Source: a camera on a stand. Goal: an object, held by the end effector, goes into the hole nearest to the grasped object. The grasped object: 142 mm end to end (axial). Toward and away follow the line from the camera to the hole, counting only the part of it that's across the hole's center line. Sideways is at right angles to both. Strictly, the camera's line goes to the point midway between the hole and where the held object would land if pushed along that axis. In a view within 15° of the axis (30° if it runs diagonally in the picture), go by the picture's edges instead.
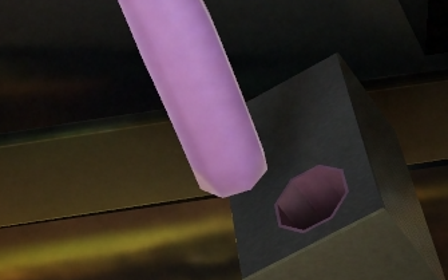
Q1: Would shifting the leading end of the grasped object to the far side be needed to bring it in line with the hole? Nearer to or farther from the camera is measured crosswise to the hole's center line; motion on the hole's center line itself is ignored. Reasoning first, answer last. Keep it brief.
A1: Leading end at [232, 169], hole at [310, 198]
Gap along the axis ≈ 12.1 mm
Pushed straight in, it lands at [267, 212]
Its miss has a component of 16.8 px to the far side
Scale that way ≈ 3.69 px/mm
Offset = 16.8 / 3.69 = 4.6 mm
Final answer: No

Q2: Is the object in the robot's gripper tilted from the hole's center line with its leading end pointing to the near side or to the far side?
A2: Far side

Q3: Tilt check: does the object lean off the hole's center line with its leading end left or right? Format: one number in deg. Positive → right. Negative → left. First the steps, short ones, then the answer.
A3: Leading end at [232, 169]
30 mm back along its center line: [180, 42]
If it were straight, that would be at [136, 53]
The difference has a component of 42.0 px right
At about 6.22 px/mm, that's 42.0 / 6.22 = 6.8 mm
Its back end leans asin(6.8 / 30) = 13° that way, so its leading end points left
Final answer: -13

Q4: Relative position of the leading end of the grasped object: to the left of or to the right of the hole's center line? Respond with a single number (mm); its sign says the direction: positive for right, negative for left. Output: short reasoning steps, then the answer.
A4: Leading end at [232, 169], hole at [310, 198]
Gap along the axis ≈ 12.1 mm
Pushed straight in, it lands at [267, 212]
Its miss has a component of 42.4 px left
Scale that way ≈ 5.72 px/mm
Offset = 42.4 / 5.72 = 7.4 mm
Final answer: -7.4
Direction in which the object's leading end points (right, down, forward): [0.31, 0.76, 0.57]
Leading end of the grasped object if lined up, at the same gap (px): [275, 154]
